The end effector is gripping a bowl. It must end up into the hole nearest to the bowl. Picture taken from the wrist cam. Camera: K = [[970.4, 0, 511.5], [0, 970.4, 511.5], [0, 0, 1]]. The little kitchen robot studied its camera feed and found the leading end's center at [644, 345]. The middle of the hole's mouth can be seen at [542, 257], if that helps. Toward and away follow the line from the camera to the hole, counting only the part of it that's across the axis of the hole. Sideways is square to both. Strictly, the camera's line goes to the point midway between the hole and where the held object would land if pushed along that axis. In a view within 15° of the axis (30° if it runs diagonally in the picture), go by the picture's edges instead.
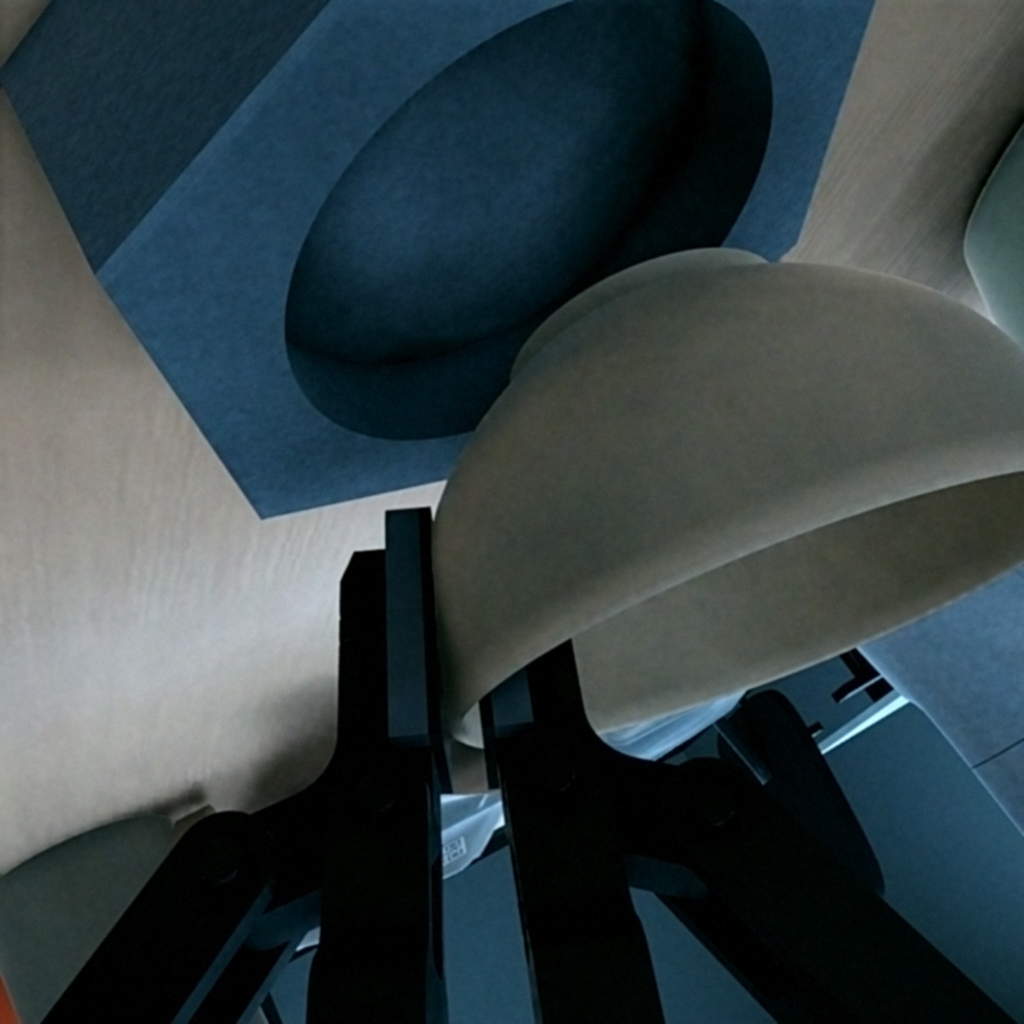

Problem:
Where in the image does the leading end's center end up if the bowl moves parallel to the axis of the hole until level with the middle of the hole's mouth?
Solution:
[615, 308]
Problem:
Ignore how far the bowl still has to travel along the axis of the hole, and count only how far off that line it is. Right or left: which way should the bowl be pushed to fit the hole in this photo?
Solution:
It should be pushed to the left.
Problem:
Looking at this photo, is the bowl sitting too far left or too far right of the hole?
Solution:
It's sitting too far right.
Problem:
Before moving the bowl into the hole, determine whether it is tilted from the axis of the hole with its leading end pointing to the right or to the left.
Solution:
right
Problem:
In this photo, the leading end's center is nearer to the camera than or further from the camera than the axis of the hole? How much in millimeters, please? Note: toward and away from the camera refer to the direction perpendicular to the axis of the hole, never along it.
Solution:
further, 26.3 mm
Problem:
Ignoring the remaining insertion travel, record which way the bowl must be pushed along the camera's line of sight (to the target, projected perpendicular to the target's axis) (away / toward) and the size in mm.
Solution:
Toward, 26.3 mm
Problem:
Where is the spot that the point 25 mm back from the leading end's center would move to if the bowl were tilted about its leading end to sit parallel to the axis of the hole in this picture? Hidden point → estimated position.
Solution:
[730, 456]
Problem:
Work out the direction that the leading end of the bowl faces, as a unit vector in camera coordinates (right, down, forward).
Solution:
[-0.31, -0.88, 0.37]
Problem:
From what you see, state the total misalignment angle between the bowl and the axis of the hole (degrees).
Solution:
12.4 degrees
